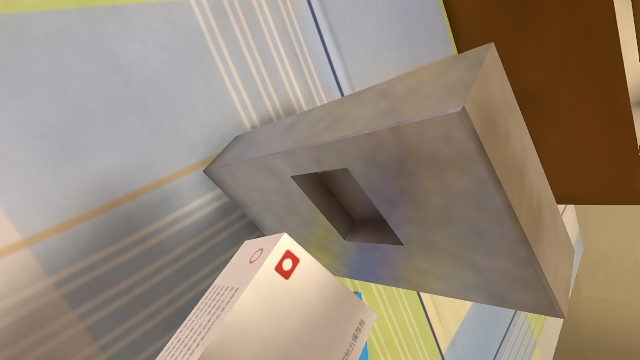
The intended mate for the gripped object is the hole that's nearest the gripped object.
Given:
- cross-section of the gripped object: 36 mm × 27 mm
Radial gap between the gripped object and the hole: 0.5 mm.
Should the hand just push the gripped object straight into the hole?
No. Turn the gripped object 12° clockwise, as seen from its tail end. Shift the gripped object 5.2 mm away from the camera. Then push it straight in.
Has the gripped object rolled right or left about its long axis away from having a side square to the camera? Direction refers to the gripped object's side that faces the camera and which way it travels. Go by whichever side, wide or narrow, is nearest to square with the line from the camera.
Right
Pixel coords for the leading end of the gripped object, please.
(308, 275)
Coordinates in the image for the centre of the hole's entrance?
(346, 210)
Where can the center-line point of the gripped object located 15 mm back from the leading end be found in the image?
(279, 322)
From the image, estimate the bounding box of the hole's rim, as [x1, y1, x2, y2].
[289, 167, 404, 245]
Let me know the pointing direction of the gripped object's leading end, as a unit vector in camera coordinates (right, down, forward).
[0.49, -0.70, 0.52]
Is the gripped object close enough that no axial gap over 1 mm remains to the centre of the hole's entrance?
No
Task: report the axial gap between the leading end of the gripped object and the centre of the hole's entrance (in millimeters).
27.9
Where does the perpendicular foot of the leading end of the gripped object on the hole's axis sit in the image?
(304, 279)
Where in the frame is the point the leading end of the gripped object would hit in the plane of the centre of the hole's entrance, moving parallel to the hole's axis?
(350, 204)
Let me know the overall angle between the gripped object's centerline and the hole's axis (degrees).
1
